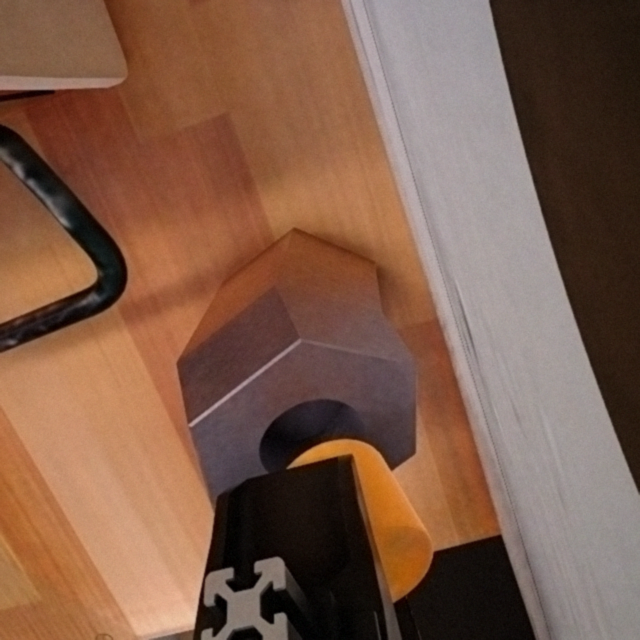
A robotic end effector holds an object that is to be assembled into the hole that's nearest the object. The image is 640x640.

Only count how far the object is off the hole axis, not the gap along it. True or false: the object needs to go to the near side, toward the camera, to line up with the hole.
False
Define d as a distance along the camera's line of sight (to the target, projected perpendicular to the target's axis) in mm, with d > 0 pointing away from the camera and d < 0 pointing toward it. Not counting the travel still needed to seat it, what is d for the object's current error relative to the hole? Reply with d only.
-2.8
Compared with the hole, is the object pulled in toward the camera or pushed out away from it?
Pulled in
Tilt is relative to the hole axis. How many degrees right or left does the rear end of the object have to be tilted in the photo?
3° left.
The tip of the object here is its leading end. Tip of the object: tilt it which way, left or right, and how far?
3° to the right
